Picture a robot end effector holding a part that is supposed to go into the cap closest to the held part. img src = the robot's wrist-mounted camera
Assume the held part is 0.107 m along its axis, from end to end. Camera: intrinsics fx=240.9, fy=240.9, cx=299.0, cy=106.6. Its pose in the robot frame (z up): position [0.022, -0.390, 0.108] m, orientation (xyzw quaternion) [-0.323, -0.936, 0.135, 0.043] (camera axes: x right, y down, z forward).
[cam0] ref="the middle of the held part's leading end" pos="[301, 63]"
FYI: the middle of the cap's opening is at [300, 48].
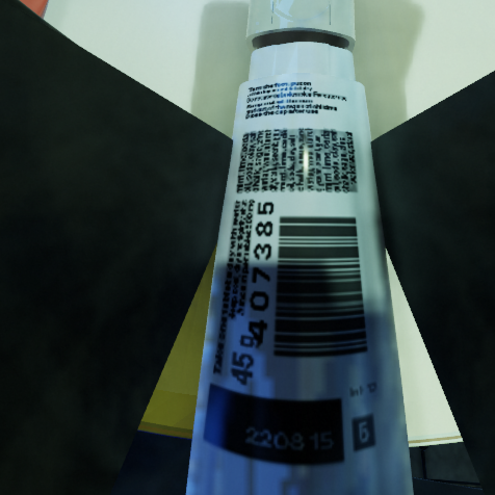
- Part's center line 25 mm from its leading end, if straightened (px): [300, 123]
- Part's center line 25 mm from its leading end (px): [301, 119]
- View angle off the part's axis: 53°

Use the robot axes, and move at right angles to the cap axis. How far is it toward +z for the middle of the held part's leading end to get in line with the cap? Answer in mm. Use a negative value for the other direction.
-3.5
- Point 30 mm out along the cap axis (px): [299, 116]
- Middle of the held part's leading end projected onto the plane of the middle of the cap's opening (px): [302, 44]

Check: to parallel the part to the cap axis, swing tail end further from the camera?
Yes

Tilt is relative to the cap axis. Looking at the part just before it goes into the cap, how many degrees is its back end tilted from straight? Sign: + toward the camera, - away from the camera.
+11°
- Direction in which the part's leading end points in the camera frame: [0.01, -0.89, 0.45]

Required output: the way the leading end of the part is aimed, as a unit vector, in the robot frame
[-0.61, -0.77, -0.18]

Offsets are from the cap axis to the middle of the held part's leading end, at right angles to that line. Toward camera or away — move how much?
3.5 mm away from the camera.

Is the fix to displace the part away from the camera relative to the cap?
Yes
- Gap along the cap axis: 8.8 mm

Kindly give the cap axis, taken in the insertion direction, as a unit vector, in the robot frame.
[-0.63, -0.77, 0.00]

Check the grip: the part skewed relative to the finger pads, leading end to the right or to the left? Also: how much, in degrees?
0°
